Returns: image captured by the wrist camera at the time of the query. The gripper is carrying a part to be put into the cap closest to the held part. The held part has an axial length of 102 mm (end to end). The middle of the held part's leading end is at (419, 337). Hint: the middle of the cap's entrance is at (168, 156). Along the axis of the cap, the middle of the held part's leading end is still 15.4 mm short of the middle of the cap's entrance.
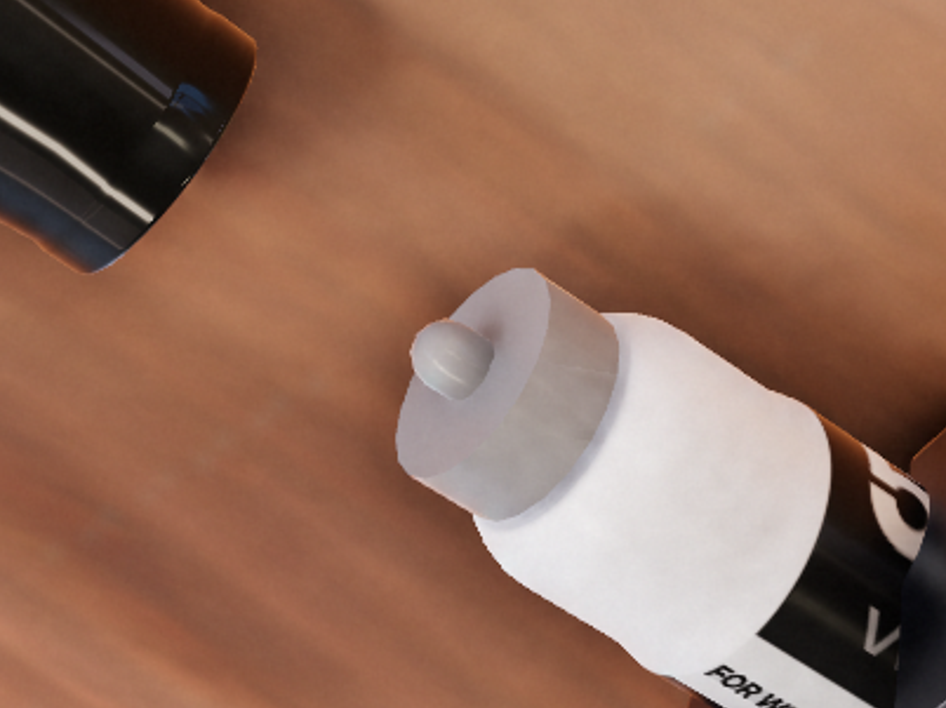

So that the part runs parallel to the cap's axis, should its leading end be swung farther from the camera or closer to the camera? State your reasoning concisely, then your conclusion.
Leading end at (419, 337)
30 mm back along its center line: (807, 585)
If it were straight, that would be at (810, 614)
The difference has a component of 17.1 px farther from the camera
At about 9.35 px/mm, that's 17.1 / 9.35 = 1.8 mm
Its rear end leans asin(1.8 / 30) = 3° that way, so its leading end points closer to the camera
So: Farther
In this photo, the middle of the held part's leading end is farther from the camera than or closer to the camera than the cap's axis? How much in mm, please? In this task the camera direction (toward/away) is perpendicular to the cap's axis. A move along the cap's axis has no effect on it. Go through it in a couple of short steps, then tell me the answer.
Leading end at (419, 337), cap at (168, 156)
Gap along the axis ≈ 15.4 mm
Pushed straight in, it lands at (190, 175)
Its miss has a component of 28.6 px closer to the camera
Scale that way ≈ 4.32 px/mm
Offset = 28.6 / 4.32 = 6.6 mm
So: Closer, 6.6 mm
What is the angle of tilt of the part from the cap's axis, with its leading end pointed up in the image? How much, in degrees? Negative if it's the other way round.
-2
